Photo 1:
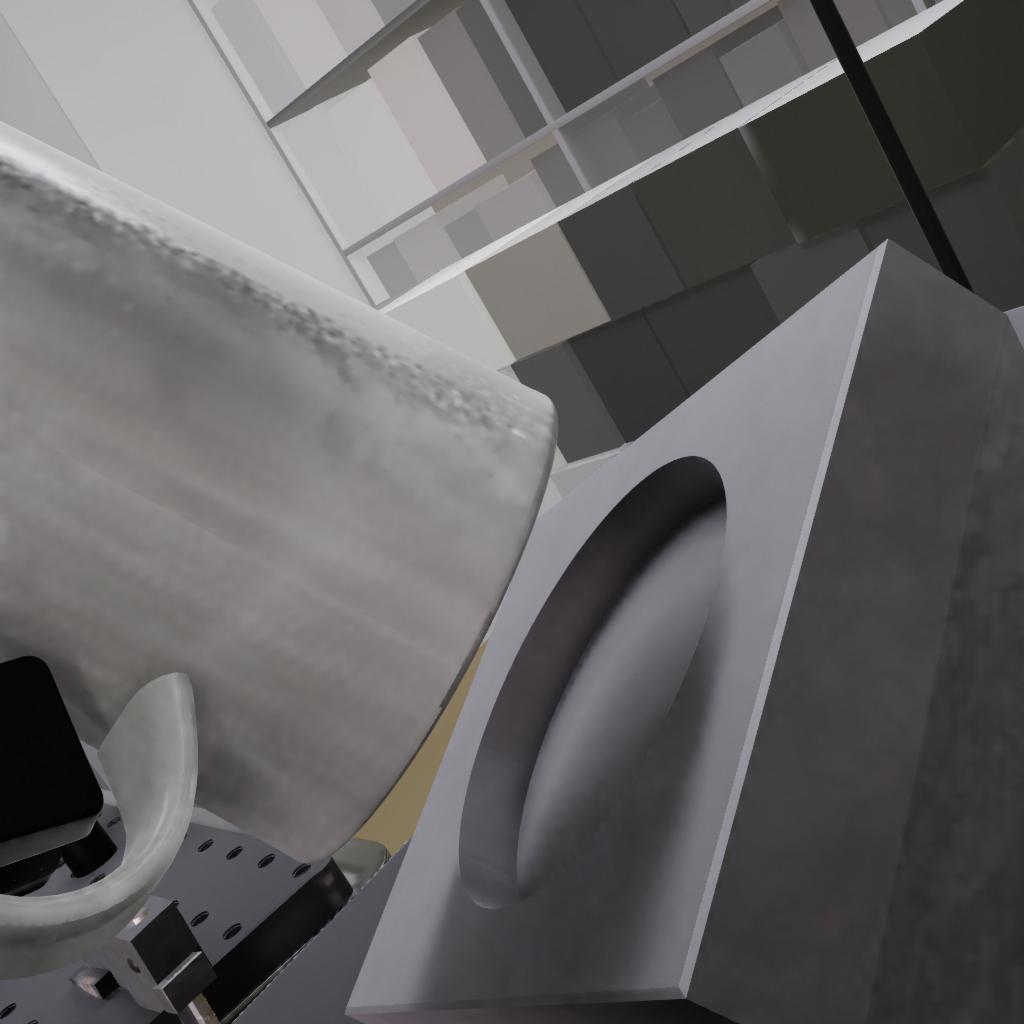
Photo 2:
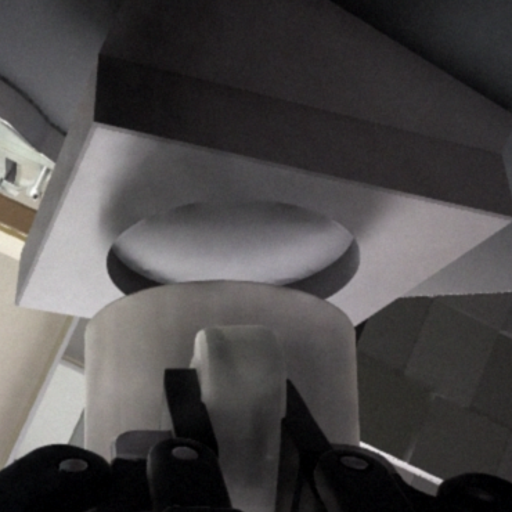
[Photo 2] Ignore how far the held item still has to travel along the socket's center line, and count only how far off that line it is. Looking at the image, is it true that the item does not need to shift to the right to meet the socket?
No

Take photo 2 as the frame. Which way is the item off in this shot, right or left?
It's off to the left.

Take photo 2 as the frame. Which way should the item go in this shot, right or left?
It should go right.

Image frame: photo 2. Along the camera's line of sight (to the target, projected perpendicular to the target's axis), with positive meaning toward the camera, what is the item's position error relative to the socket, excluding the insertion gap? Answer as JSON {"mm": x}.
{"mm": 13.2}

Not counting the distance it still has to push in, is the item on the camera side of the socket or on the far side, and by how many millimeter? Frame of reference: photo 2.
On the camera side, 13.2 mm.
